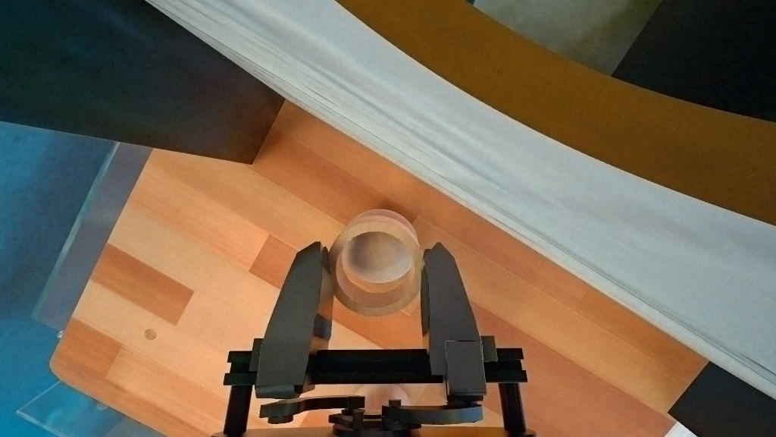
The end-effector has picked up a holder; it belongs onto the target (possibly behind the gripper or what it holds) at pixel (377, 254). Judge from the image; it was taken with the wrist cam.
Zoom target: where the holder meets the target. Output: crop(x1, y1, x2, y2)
crop(310, 200, 450, 340)
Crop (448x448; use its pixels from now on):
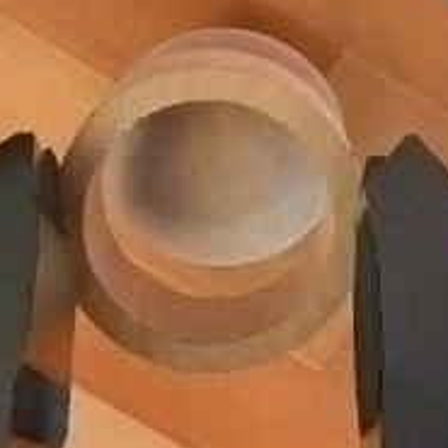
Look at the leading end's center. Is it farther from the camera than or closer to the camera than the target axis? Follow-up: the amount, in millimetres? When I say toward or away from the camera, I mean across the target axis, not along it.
Closer, 0.2 mm
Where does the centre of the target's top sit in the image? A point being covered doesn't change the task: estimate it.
(214, 174)
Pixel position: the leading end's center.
(213, 190)
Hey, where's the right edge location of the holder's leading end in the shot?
(354, 213)
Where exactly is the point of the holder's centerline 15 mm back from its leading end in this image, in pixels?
(209, 223)
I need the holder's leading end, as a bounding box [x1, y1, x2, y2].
[72, 49, 355, 325]
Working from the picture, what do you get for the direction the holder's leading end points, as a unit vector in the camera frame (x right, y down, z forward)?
[0.01, -0.15, 0.99]
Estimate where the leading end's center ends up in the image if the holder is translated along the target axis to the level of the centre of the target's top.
(216, 173)
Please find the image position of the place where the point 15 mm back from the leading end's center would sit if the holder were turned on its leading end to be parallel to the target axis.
(208, 222)
